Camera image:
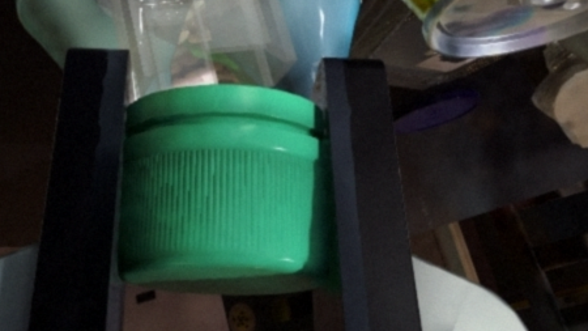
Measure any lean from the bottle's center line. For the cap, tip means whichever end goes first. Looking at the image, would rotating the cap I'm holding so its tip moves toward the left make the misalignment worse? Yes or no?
No
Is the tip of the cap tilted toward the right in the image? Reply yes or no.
yes
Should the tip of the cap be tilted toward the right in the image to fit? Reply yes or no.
no
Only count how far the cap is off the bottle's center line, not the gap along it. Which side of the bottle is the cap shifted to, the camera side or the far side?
The far side, 3.6 mm.
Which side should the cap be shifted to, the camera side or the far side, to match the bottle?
The camera side, 3.6 mm.
